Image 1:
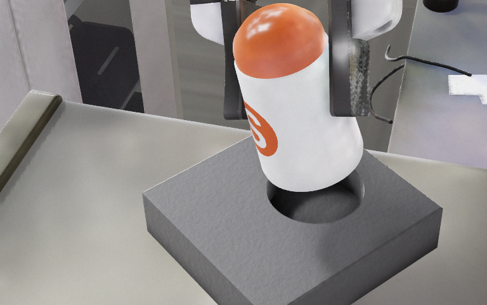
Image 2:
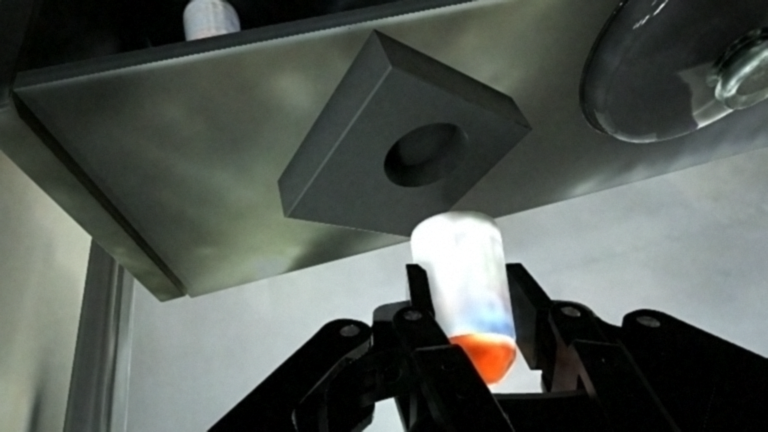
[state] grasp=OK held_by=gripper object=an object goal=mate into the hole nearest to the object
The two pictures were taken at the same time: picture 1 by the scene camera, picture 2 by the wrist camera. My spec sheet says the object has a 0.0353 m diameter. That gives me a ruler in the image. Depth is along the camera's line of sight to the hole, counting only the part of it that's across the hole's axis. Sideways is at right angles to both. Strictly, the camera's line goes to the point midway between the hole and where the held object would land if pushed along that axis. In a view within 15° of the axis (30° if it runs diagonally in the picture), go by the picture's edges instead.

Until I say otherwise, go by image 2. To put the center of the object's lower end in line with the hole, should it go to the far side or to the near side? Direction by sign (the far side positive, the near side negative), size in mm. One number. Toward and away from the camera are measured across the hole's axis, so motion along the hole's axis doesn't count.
-15.0
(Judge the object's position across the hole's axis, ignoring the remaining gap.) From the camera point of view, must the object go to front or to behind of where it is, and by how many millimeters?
To front, 15.0 mm
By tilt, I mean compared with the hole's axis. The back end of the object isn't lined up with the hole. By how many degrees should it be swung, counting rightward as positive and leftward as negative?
+13°
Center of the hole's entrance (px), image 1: (315, 188)
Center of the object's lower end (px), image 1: (313, 156)
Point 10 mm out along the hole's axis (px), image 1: (315, 168)
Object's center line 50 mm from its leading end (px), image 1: (277, 37)
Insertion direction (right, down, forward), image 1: [0.03, 0.74, 0.67]
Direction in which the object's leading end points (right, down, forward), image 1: [0.27, 0.74, 0.62]
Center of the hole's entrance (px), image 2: (426, 157)
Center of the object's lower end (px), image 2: (454, 233)
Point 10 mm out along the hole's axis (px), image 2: (434, 175)
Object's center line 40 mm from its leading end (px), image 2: (468, 332)
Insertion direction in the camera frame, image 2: [-0.27, -0.78, 0.56]
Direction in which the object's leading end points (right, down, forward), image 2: [-0.04, -0.84, 0.55]
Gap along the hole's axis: 29.4 mm
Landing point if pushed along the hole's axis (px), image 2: (430, 179)
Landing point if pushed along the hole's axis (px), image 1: (311, 217)
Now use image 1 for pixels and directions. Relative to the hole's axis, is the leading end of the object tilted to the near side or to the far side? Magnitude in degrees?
Near side, 1°
